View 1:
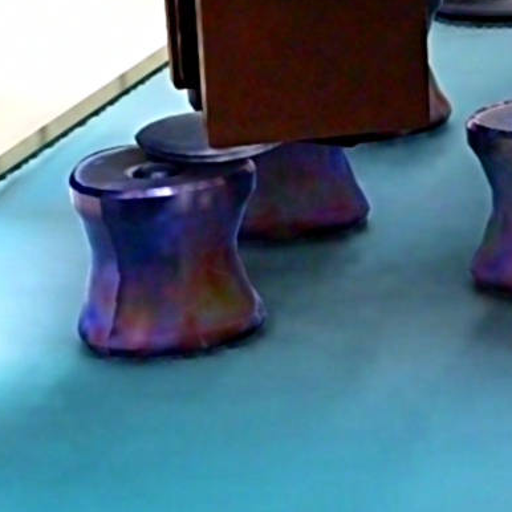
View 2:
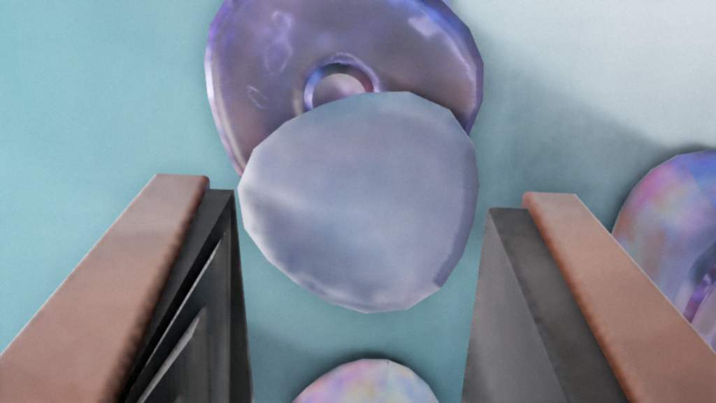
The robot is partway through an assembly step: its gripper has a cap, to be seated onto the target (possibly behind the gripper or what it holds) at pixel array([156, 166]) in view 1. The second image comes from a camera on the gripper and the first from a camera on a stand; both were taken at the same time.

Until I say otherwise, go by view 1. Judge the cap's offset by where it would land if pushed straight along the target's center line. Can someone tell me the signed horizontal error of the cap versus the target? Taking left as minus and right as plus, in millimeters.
+7.7 mm

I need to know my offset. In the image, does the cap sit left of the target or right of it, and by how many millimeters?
Right of it, 7.7 mm

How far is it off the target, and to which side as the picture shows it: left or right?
7.7 mm to the right

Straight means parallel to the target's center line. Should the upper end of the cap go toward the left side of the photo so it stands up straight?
No

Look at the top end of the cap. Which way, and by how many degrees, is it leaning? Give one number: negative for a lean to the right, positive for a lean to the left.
+2°

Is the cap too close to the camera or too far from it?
Too far

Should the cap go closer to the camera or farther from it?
Closer
